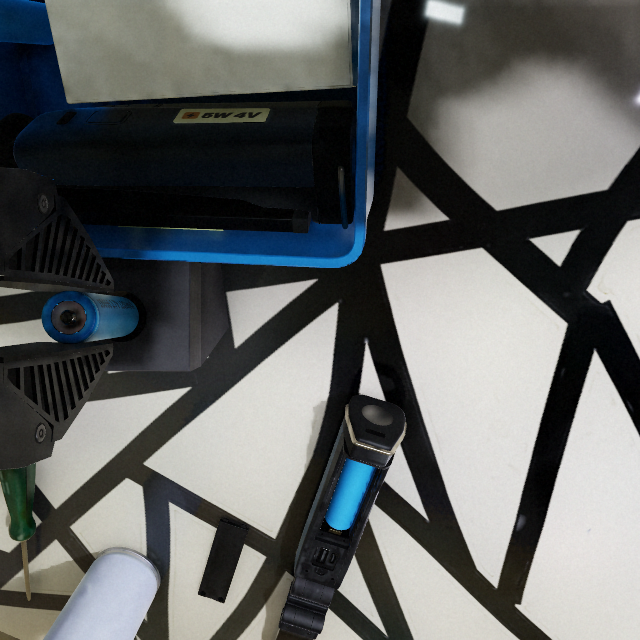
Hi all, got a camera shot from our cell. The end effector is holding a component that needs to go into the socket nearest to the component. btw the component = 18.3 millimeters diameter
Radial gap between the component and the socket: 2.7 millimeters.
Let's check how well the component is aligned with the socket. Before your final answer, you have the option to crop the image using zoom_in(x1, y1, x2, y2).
zoom_in(30, 250, 170, 390)
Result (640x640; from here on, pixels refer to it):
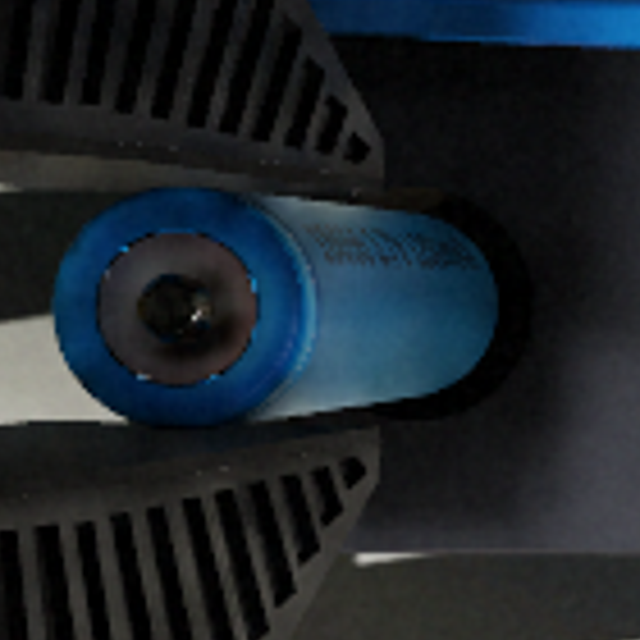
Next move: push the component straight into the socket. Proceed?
No. Swing the component's tail end 4 degrees farther from the camera, pivoting on its leading end. Then push it straight in.
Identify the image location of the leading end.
[405, 305]
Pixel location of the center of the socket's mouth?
[415, 304]
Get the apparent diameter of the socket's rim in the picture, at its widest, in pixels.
236
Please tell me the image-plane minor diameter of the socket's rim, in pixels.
232
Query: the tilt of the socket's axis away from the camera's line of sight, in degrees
18
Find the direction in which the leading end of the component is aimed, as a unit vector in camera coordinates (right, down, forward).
[-0.10, -0.01, 0.99]
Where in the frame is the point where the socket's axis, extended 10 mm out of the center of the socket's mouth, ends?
[381, 304]
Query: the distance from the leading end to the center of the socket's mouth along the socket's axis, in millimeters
4
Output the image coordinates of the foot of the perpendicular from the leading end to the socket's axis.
[401, 304]
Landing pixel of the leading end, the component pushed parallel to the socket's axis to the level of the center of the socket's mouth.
[419, 304]
